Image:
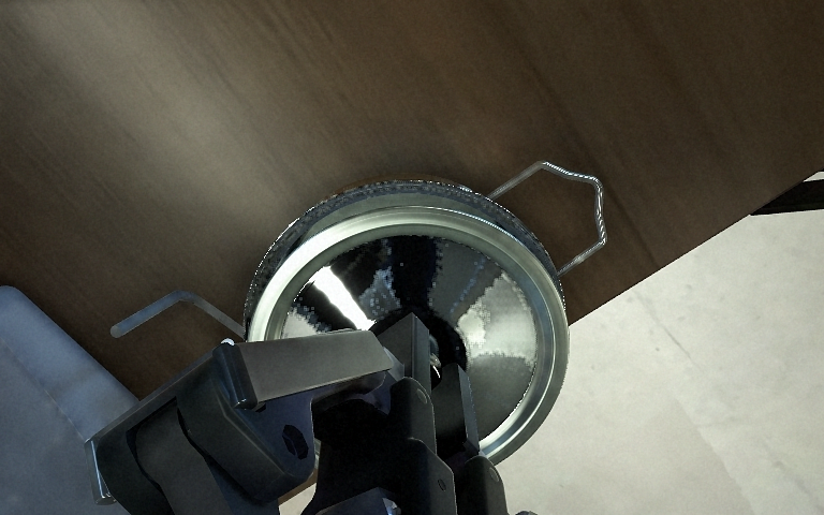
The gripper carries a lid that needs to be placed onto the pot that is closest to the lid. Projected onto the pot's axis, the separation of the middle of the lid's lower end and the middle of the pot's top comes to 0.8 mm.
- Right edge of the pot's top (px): [567, 320]
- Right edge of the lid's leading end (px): [544, 341]
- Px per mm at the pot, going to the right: 3.3
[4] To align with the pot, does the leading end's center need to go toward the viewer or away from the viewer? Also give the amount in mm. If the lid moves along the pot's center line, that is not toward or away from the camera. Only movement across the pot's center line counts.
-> 6.4 mm toward
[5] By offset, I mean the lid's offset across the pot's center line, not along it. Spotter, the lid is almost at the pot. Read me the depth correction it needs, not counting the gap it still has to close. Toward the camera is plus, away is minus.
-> +6.4 mm
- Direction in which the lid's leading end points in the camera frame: [-0.07, -0.37, 0.93]
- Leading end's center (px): [409, 355]
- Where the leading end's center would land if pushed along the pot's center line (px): [409, 354]
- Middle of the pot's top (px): [406, 336]
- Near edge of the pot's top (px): [390, 179]
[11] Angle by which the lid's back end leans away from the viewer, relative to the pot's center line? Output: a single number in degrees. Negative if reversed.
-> -0.4
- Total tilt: 0.9°
